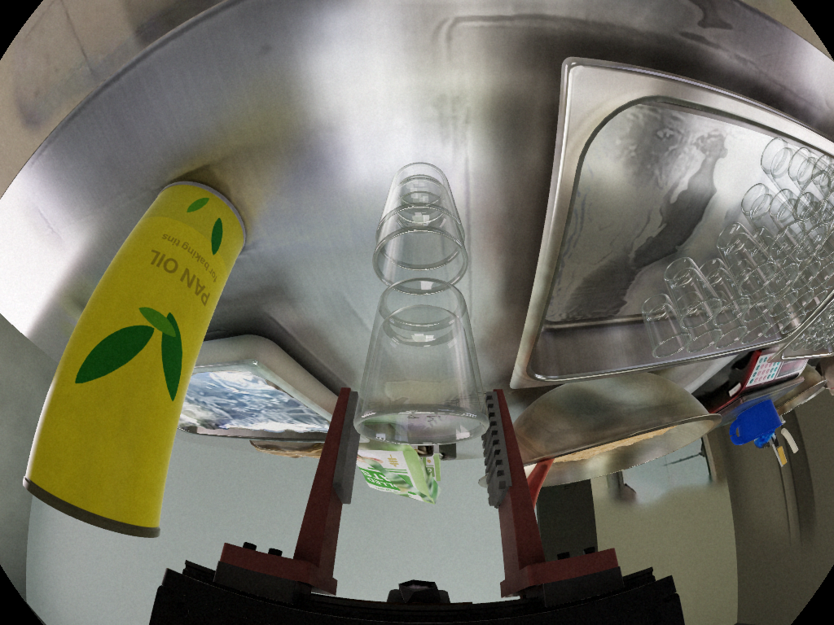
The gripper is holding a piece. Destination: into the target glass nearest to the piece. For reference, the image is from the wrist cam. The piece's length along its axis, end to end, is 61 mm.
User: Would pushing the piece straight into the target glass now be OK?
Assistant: No. Shift the piece 6.9 mm away from the viewer. Then slide it straight in.
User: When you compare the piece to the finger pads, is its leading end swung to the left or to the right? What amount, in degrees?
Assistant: Left, 0.6°
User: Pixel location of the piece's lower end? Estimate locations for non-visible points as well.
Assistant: x=422, y=303
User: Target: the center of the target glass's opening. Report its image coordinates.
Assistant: x=420, y=266
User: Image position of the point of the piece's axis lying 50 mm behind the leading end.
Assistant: x=421, y=407
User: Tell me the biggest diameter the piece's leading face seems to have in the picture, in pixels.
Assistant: 85 px
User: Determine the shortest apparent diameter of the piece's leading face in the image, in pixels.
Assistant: 51 px
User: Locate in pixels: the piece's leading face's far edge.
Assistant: x=422, y=326
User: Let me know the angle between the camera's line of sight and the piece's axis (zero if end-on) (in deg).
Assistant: 53.8°
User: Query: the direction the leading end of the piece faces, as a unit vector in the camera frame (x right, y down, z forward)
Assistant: [0.01, -0.82, 0.57]
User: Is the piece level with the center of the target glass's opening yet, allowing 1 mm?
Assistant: No
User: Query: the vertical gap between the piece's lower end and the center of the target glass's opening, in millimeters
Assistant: 30.7 mm
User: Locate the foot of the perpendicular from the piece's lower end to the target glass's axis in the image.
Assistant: x=420, y=312
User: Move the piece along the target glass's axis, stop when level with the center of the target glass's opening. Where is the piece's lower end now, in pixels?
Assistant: x=421, y=256
